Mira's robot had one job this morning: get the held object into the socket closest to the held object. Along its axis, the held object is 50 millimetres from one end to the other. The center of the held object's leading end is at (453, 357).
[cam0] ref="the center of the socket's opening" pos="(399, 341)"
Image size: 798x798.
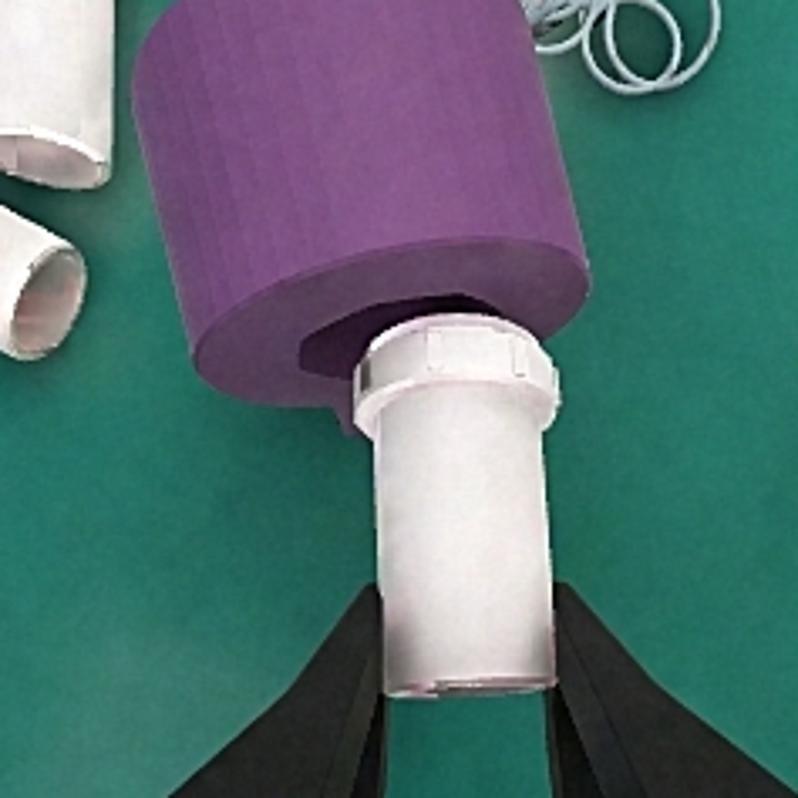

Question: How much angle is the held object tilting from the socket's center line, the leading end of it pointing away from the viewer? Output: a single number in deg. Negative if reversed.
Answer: 10
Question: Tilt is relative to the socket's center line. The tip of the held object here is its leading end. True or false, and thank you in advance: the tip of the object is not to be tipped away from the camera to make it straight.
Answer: True
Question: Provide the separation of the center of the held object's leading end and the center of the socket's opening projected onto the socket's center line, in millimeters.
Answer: 4.1 mm
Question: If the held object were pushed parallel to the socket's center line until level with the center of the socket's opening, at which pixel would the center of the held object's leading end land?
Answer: (447, 331)
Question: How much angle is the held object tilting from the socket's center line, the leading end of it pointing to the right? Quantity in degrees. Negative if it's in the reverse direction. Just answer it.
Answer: 10
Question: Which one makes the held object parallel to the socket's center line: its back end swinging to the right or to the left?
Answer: right
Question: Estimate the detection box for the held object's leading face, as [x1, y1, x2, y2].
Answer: [364, 309, 540, 395]
